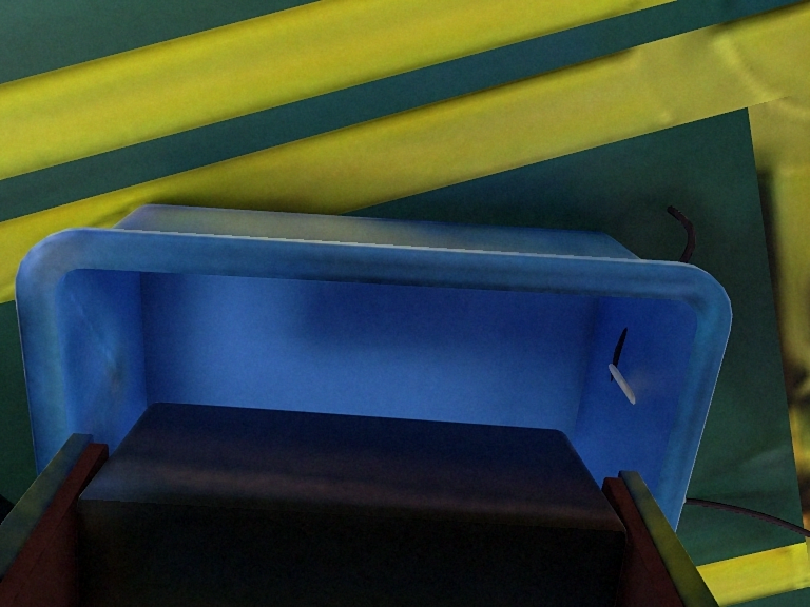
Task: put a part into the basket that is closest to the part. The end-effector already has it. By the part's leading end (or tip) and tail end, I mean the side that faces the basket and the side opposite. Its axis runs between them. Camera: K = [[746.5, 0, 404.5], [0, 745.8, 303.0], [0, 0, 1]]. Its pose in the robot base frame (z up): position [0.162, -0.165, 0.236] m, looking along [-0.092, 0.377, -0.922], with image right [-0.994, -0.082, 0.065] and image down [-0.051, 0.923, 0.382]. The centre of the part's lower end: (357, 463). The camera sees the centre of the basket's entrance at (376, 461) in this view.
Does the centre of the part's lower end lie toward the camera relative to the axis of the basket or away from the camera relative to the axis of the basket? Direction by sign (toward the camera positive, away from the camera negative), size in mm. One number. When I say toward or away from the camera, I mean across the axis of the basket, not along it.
4
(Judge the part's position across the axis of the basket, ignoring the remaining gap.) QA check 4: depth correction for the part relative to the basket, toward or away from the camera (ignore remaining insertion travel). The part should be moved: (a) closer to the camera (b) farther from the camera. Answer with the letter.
b
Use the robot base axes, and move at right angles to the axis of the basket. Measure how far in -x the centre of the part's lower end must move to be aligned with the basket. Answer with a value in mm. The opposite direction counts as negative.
5
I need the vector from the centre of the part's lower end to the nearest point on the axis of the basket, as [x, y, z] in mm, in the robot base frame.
[-4.6, 3.6, 0.0]
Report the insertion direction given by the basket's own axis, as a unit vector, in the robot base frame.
[0.00, 0.00, -1.00]
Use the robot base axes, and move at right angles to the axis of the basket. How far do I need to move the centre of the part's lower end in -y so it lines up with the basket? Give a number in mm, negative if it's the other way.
-4
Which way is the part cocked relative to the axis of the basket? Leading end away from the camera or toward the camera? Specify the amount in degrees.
9° away
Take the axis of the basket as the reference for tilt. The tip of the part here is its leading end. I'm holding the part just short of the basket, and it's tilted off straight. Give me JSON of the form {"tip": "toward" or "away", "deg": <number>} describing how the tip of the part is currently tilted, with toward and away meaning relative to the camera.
{"tip": "away", "deg": 9}
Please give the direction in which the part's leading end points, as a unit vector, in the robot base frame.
[-0.03, 0.15, -0.99]
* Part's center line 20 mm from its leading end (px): (356, 509)
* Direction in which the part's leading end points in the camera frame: [-0.05, -0.24, 0.97]
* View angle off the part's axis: 26°
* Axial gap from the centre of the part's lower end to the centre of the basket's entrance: 6 mm
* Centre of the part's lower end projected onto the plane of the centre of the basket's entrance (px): (357, 447)
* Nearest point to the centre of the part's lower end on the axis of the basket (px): (377, 477)
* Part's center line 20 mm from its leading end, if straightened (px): (358, 523)
